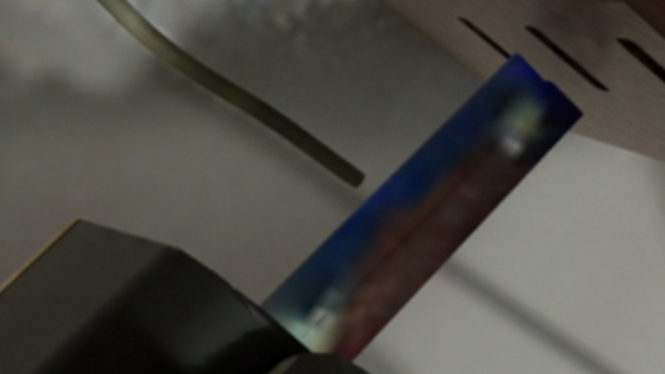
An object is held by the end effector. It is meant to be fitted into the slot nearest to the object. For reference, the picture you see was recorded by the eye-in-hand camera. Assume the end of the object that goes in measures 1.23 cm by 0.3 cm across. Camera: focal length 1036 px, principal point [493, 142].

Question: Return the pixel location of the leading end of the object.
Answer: [551, 81]
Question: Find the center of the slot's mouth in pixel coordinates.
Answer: [567, 59]
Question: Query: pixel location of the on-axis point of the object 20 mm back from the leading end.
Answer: [433, 203]
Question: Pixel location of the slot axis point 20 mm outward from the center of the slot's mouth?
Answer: [471, 200]
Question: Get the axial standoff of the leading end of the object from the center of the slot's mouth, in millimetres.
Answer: 2.9
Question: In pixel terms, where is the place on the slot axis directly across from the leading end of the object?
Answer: [553, 79]
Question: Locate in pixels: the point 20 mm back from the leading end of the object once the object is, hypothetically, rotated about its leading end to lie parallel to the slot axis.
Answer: [456, 221]
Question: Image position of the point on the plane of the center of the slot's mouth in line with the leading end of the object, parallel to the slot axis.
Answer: [565, 62]
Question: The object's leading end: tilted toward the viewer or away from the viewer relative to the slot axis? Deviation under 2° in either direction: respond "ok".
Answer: ok
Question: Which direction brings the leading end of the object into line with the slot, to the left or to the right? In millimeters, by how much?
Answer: 0.1 mm right
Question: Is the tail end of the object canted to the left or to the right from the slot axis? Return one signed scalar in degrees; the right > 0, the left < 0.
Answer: -9.7
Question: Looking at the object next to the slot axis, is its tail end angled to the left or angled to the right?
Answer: left
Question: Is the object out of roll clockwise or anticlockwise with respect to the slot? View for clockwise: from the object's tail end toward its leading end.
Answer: anticlockwise
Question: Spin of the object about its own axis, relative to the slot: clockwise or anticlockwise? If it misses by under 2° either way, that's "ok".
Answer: anticlockwise
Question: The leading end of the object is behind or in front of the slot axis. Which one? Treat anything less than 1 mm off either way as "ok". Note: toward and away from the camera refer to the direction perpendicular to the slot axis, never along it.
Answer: behind
